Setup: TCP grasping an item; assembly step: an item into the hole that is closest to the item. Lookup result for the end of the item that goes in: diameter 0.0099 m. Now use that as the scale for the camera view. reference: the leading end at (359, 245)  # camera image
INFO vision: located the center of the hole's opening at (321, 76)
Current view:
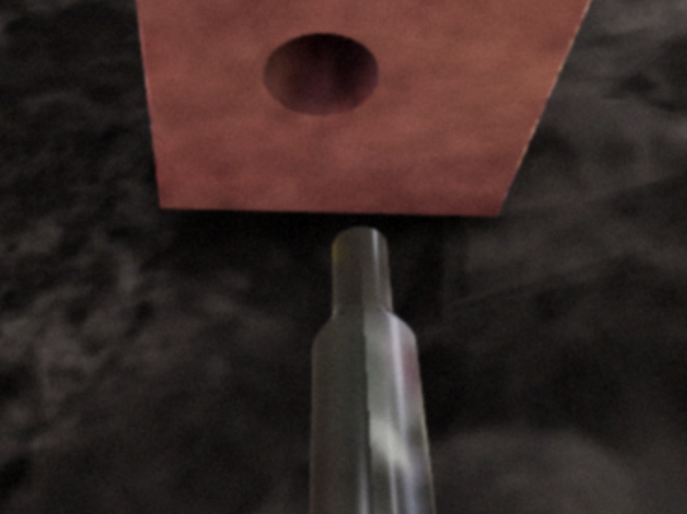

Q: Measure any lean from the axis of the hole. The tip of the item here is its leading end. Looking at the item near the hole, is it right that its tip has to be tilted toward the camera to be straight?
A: Yes
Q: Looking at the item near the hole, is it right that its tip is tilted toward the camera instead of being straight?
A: No
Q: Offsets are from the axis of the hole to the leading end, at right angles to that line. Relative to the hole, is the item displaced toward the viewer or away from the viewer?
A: Away from the viewer
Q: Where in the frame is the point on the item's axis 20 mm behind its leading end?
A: (367, 414)
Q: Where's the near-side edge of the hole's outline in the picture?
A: (319, 32)
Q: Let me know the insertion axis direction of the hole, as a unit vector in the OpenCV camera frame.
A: [-0.06, -0.70, 0.71]
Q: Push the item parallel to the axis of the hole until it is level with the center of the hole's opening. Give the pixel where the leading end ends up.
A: (350, 84)
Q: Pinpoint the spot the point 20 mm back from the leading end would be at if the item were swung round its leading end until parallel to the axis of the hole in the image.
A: (370, 433)
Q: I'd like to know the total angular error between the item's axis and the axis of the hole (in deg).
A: 11 degrees
